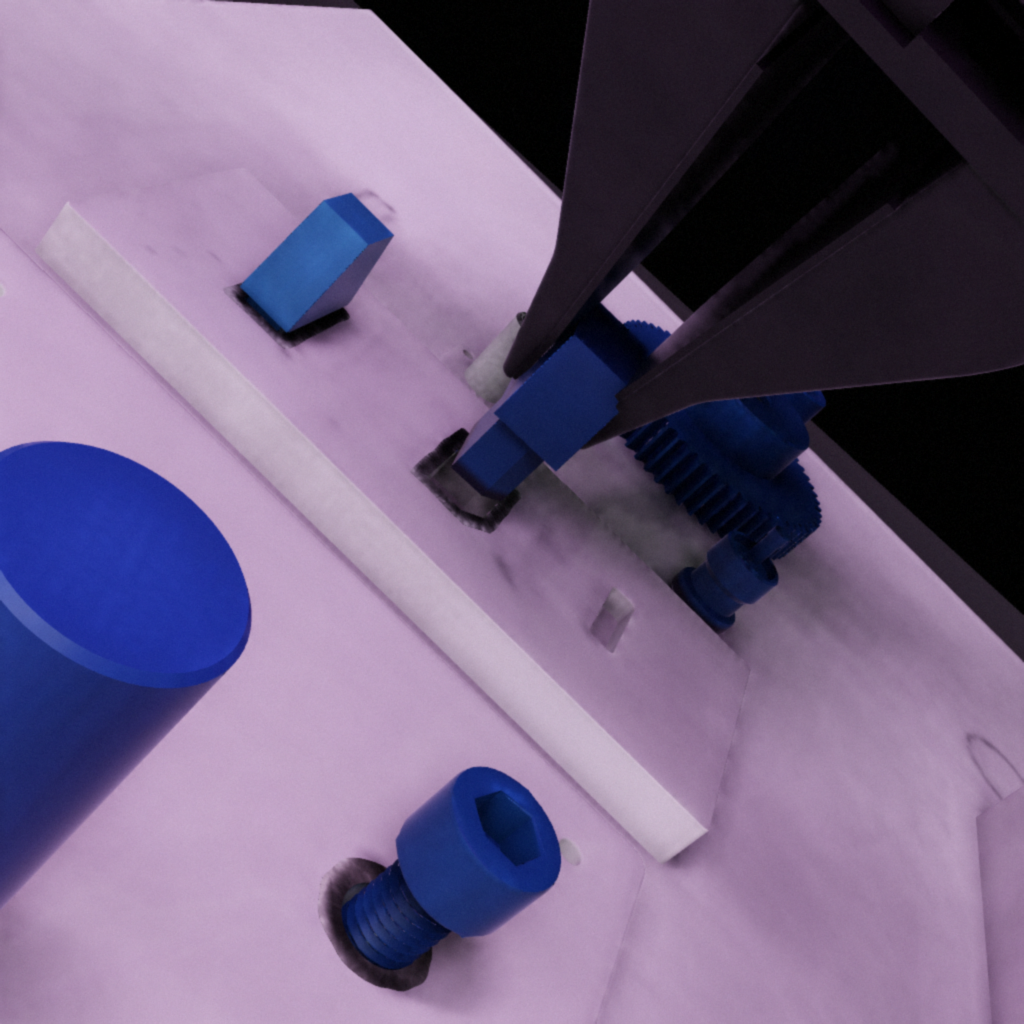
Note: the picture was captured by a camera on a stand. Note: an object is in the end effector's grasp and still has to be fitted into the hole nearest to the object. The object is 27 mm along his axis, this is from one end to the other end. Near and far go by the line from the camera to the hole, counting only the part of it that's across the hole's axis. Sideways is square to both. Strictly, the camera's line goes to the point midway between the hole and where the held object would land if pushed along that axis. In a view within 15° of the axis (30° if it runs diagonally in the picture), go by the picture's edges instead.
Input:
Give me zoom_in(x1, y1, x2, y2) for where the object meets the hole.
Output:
zoom_in(390, 240, 700, 550)
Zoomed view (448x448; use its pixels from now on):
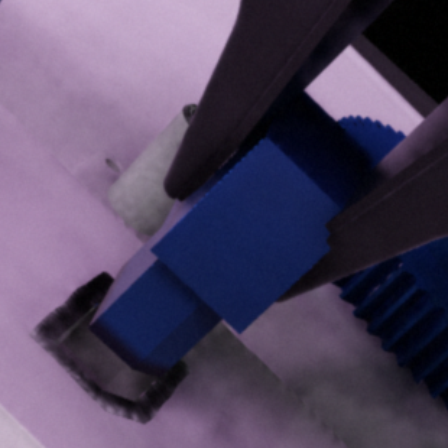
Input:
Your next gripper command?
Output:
It's lined up and straight, so push it straight in.
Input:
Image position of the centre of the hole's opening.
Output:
(119, 348)
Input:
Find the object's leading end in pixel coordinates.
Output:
(137, 326)
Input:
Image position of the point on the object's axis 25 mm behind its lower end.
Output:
(310, 159)
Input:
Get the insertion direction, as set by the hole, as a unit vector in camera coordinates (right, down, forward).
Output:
[-0.64, 0.63, 0.43]
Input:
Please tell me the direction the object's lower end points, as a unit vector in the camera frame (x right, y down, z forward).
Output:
[-0.67, 0.62, 0.40]
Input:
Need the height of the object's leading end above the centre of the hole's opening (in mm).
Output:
3 mm
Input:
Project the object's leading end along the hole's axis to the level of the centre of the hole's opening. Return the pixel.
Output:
(118, 345)
